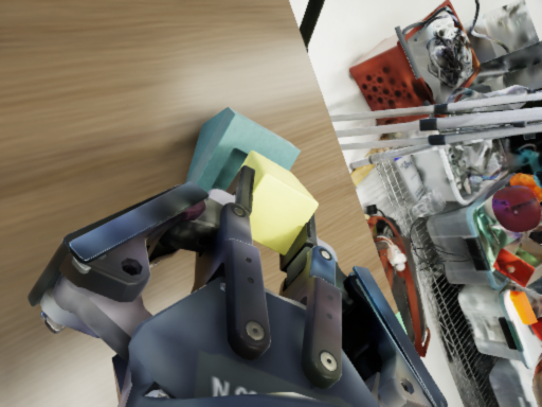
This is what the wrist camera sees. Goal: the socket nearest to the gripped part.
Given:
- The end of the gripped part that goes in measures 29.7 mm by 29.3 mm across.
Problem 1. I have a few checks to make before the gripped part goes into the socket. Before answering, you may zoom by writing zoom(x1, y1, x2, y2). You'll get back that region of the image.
zoom(190, 110, 350, 270)
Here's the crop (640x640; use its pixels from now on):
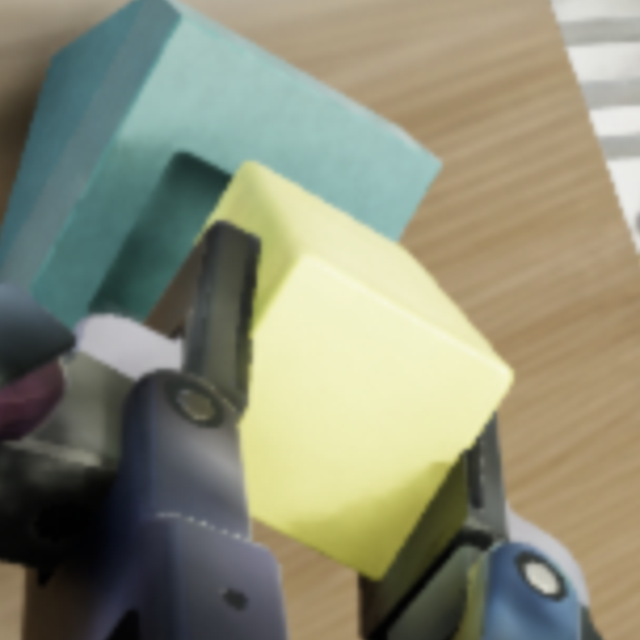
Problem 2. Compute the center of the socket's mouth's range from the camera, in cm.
26.5 cm
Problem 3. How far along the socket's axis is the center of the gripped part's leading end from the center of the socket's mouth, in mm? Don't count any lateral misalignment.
25.2 mm
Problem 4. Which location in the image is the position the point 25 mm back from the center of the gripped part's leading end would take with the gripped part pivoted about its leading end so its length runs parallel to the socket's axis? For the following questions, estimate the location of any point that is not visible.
(321, 353)
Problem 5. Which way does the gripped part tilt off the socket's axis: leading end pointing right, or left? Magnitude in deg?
6° right
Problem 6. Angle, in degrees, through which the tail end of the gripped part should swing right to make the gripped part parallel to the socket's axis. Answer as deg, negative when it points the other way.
6
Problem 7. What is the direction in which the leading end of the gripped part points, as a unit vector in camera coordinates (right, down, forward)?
[-0.15, -0.30, 0.94]
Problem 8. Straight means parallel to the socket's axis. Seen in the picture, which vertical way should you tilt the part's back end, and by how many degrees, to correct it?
Down, 5°
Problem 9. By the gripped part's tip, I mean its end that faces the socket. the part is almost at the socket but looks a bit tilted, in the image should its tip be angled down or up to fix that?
its tip should be angled up.
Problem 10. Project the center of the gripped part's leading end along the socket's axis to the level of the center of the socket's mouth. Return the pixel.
(244, 241)
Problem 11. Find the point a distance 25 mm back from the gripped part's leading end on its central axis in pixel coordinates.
(302, 340)
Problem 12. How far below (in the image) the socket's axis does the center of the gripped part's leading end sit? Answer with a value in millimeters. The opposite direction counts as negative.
-5.0
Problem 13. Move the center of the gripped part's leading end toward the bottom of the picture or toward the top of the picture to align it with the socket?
Down
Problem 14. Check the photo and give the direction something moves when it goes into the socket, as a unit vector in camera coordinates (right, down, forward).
[-0.25, -0.37, 0.90]
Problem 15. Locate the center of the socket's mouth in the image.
(212, 274)
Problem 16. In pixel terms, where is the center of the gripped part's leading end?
(279, 292)
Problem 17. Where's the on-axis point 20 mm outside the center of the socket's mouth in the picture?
(237, 316)
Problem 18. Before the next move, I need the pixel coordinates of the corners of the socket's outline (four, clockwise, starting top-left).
(177, 146), (340, 233), (245, 393), (82, 316)
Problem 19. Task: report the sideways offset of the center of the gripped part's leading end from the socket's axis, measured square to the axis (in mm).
7.3
